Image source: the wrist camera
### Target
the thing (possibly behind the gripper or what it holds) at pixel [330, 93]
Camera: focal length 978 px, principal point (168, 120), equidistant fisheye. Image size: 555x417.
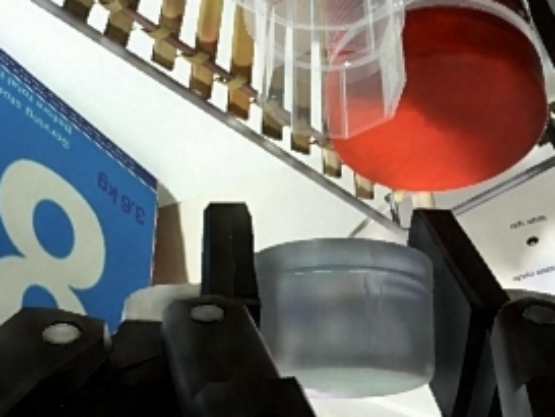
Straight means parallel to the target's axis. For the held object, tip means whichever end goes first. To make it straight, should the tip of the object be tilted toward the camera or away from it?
The tip should be tilted 14° away from the camera.
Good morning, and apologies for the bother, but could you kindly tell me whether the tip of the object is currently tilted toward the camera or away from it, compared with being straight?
Toward
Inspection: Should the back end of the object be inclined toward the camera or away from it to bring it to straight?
The back end should be inclined 14° toward the camera.
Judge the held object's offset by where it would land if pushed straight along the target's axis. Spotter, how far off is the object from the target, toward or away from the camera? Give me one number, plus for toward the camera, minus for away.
-7.1 mm
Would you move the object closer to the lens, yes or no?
Yes
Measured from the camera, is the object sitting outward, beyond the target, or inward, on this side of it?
Outward
